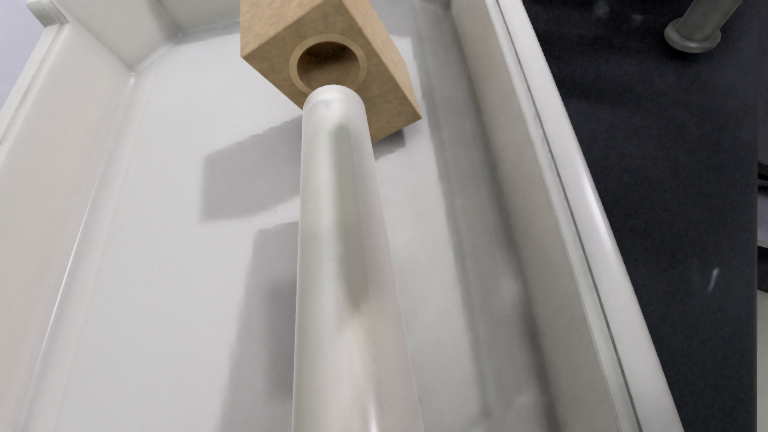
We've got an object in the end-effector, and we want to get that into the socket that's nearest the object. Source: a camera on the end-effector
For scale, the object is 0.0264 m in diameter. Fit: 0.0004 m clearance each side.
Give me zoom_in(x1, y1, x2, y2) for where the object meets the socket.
zoom_in(80, 0, 510, 430)
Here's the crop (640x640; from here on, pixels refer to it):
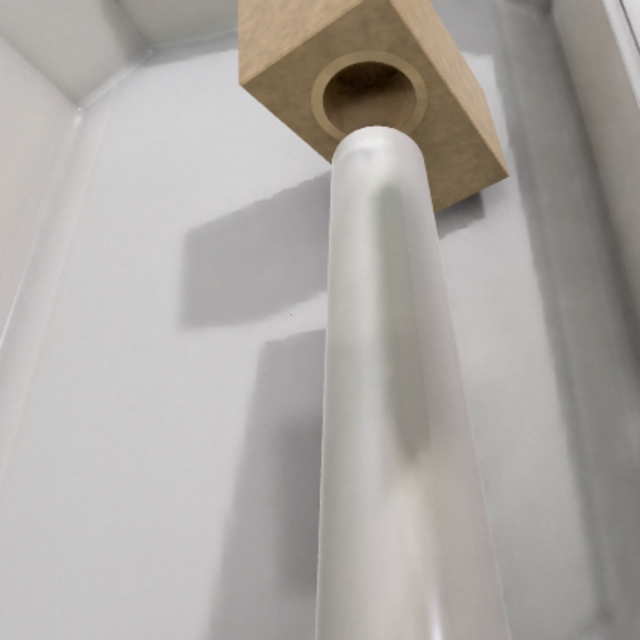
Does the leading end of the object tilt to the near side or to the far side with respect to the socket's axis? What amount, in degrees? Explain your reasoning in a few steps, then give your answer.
If it were straight, the object would be seen about 47° from end-on
It's seen about 32° from end-on
Its tail end leans 47 - 32 = 15° to the near side, so its leading end points to the far side
Answer: Far side, 15°
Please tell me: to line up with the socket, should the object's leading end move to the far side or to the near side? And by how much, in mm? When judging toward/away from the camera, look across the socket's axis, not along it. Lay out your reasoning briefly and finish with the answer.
Leading end at (378,168), socket at (370,103)
Gap along the axis ≈ 18.9 mm
Pushed straight in, it lands at (371,122)
Its miss has a component of 18.6 px to the far side
Scale that way ≈ 2.75 px/mm
Offset = 18.6 / 2.75 = 6.8 mm
Answer: Near side, 6.8 mm
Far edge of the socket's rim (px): (376,138)
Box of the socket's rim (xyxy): [322, 61, 416, 139]
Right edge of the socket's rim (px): (416,97)
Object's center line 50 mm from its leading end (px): (388,291)
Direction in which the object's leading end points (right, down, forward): [-0.13, -0.74, 0.66]
